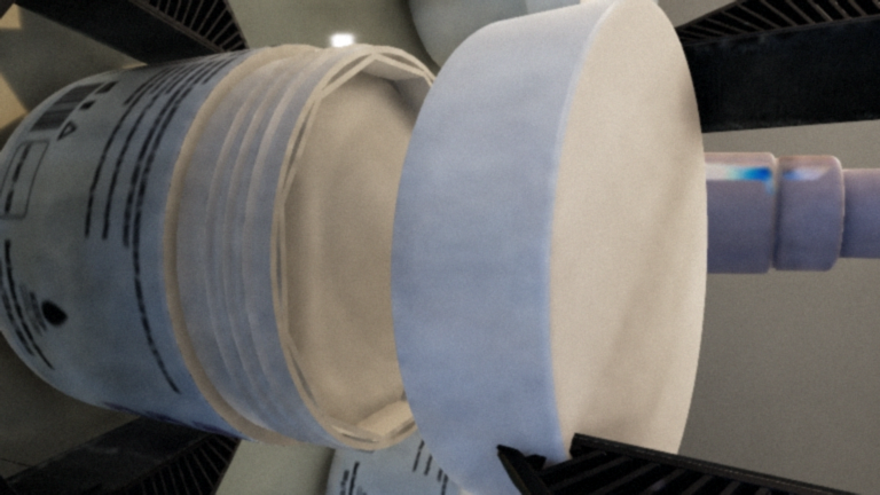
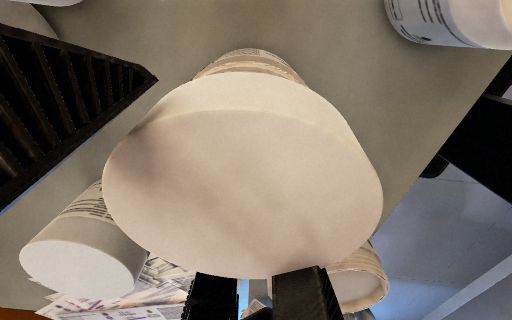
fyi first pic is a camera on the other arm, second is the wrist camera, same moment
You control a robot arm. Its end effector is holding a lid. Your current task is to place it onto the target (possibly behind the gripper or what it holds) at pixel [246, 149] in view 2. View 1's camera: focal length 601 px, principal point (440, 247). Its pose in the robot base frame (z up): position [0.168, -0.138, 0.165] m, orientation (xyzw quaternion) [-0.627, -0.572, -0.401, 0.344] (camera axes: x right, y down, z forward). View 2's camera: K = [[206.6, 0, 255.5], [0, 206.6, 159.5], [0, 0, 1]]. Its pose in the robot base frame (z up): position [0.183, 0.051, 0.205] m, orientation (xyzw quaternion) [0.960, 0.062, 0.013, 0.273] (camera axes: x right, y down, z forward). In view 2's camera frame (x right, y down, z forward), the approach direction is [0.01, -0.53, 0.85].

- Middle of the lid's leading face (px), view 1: (534, 259)
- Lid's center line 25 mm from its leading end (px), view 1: (649, 264)

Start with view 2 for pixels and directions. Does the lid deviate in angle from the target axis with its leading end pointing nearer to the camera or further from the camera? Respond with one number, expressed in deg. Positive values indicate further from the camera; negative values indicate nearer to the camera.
-8

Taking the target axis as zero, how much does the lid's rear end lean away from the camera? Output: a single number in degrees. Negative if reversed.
8
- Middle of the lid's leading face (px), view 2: (247, 179)

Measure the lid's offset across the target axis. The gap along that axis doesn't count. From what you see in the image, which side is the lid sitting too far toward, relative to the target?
The right

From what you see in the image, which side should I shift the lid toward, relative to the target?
The left
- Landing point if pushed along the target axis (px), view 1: (407, 254)
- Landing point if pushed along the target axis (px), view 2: (249, 148)
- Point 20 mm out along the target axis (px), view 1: (481, 251)
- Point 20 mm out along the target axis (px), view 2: (244, 167)
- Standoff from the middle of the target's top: 32.3 mm
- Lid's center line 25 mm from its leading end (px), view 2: (242, 225)

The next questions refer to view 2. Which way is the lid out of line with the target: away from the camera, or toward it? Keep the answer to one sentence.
It is out of line toward the camera.

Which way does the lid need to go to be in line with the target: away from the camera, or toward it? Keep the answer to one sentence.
It needs to go away from the camera.

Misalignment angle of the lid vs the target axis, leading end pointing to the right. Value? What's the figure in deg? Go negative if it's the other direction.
1
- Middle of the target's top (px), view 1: (405, 248)

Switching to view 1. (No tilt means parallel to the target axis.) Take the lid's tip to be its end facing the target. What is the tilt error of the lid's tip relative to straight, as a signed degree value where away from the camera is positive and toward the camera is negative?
+8°

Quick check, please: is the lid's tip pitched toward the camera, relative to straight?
No
